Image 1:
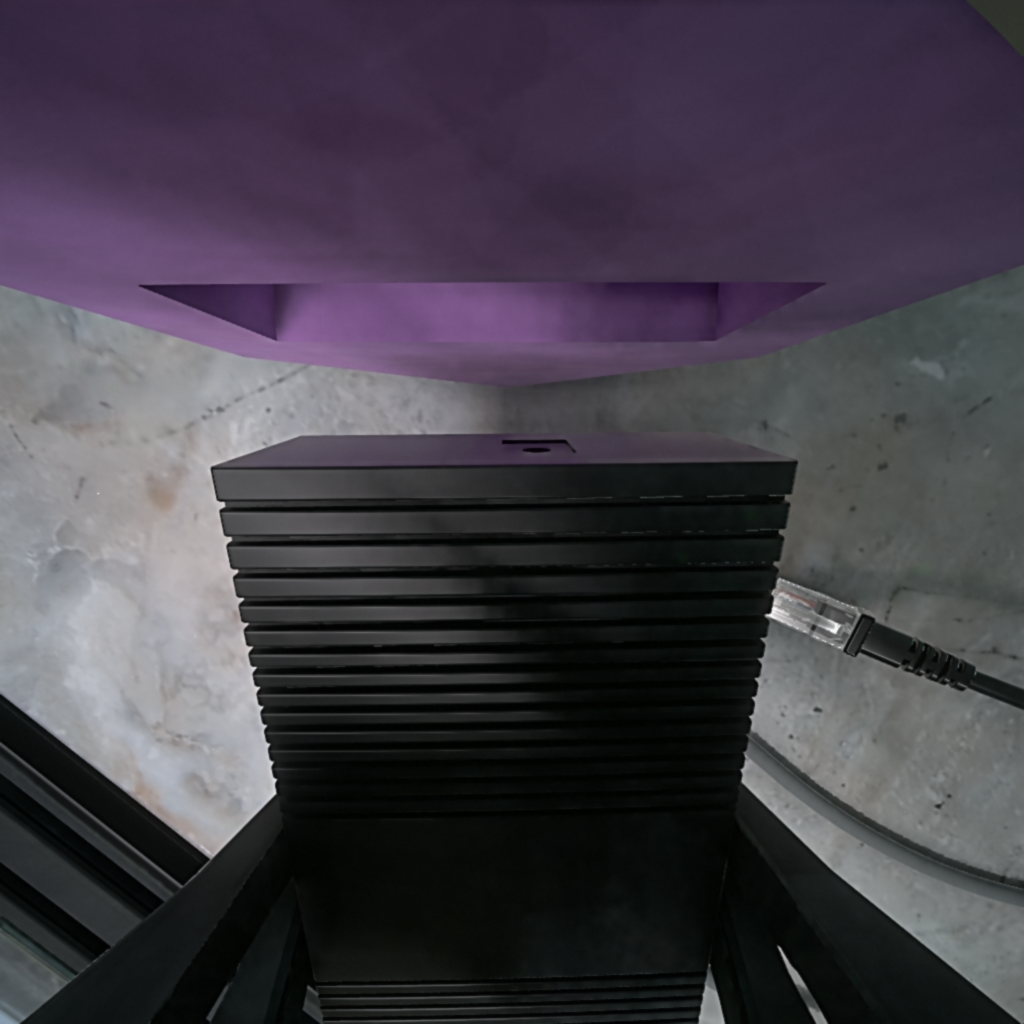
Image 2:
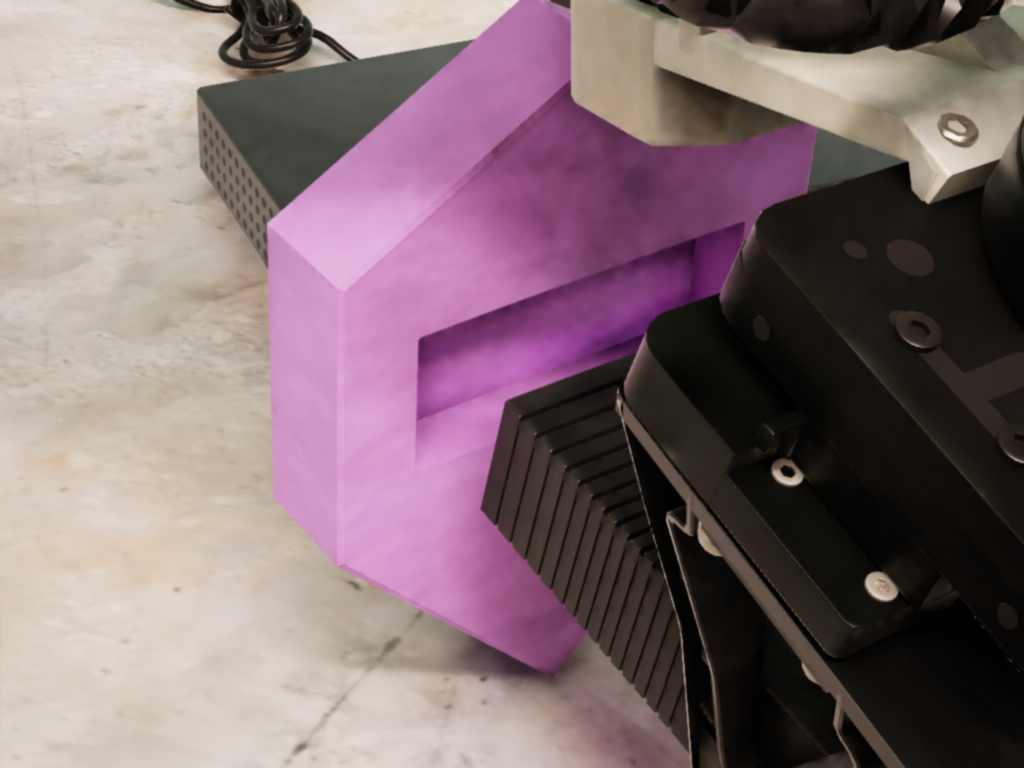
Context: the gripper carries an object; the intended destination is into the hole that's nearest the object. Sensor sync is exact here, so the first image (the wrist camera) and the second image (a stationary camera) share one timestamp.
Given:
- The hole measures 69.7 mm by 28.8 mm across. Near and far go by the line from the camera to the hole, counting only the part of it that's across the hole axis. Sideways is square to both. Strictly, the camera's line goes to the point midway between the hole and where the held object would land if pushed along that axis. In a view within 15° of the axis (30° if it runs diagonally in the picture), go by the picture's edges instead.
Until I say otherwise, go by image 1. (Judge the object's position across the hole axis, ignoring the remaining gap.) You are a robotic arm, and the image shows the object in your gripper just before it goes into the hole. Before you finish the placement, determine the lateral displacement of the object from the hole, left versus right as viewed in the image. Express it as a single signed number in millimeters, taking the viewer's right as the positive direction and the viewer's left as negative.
+3 mm
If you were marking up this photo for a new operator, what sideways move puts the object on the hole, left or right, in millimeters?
Left, 3 mm
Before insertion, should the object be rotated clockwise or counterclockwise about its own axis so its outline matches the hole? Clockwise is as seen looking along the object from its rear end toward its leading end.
Counterclockwise
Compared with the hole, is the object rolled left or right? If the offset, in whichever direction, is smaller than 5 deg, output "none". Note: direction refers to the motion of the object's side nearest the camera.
none
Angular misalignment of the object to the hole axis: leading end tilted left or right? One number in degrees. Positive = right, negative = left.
-1
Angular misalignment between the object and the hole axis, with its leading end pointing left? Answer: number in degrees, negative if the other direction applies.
+1
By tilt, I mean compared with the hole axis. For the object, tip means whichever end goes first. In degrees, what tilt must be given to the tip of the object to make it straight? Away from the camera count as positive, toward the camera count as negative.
+8°
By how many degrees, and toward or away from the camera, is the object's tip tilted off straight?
8 degrees, toward the camera.
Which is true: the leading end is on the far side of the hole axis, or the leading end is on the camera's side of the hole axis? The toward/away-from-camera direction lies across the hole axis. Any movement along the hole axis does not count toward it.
Far side
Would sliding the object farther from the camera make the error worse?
Yes
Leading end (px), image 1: (506, 445)
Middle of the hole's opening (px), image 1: (487, 319)
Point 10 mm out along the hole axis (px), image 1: (487, 398)
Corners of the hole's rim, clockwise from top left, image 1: (132, 283), (831, 281), (713, 342), (279, 342)
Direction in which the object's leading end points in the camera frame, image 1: [-0.01, -0.95, -0.30]
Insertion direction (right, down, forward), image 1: [0.00, -0.99, -0.15]
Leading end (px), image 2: (651, 395)
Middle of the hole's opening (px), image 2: (583, 343)
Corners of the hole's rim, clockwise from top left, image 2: (418, 336), (745, 219), (727, 350), (414, 474)
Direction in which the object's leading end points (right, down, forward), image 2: [-0.57, -0.62, 0.54]
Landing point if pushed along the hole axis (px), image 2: (594, 347)
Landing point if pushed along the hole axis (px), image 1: (506, 322)
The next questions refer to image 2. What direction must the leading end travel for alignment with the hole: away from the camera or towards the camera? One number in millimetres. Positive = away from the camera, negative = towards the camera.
-3
